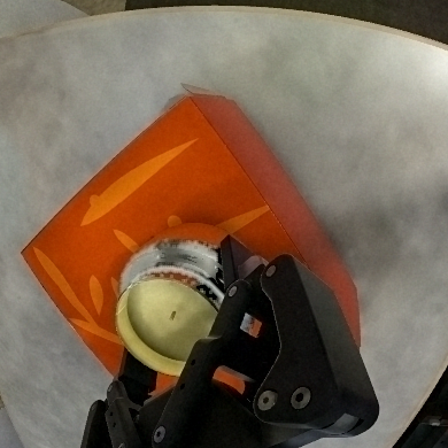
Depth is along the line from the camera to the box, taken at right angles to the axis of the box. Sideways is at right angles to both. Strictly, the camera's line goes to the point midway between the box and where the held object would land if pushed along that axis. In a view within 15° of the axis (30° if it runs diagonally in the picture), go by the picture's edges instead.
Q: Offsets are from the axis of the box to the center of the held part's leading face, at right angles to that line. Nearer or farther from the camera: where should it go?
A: farther
